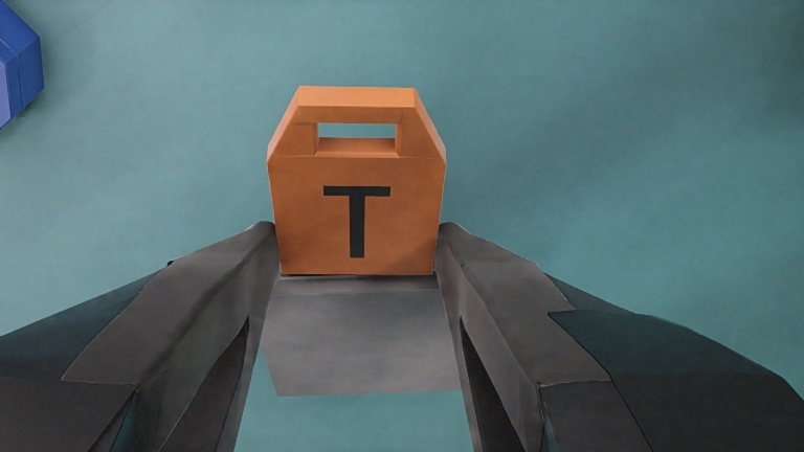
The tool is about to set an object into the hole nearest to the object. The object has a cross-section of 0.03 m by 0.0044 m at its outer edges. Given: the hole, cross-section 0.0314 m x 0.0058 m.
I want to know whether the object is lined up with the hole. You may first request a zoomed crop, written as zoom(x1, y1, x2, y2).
zoom(180, 10, 530, 360)
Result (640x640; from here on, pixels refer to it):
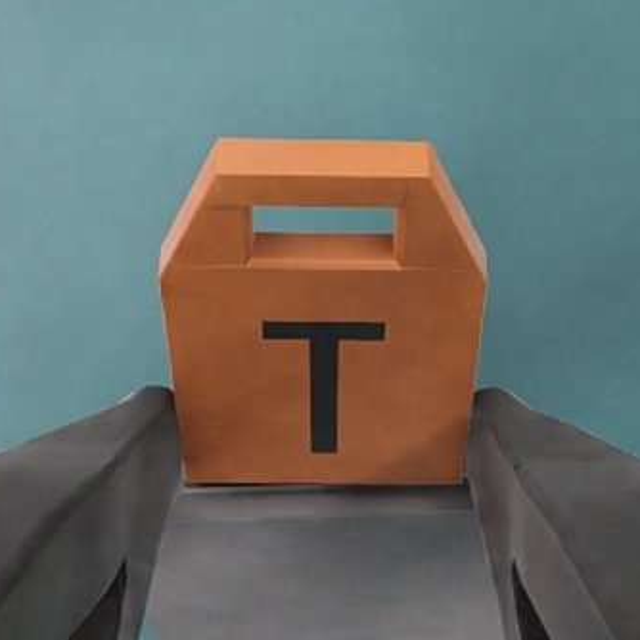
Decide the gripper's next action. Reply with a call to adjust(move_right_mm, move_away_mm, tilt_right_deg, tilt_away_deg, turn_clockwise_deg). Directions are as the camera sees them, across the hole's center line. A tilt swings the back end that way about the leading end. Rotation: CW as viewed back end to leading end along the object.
adjust(0.2, 2.4, -4, 1, 0)
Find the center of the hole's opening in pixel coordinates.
(326, 462)
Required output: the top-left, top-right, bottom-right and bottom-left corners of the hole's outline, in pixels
(187, 445), (465, 436), (467, 479), (184, 488)
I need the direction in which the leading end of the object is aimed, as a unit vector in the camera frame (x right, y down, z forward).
[-0.04, 0.59, 0.81]
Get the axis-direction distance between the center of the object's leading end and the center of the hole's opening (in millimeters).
2.3 mm
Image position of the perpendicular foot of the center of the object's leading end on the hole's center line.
(324, 450)
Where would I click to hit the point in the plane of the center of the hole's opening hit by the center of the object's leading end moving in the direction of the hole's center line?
(326, 479)
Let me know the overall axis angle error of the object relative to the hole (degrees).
4 deg
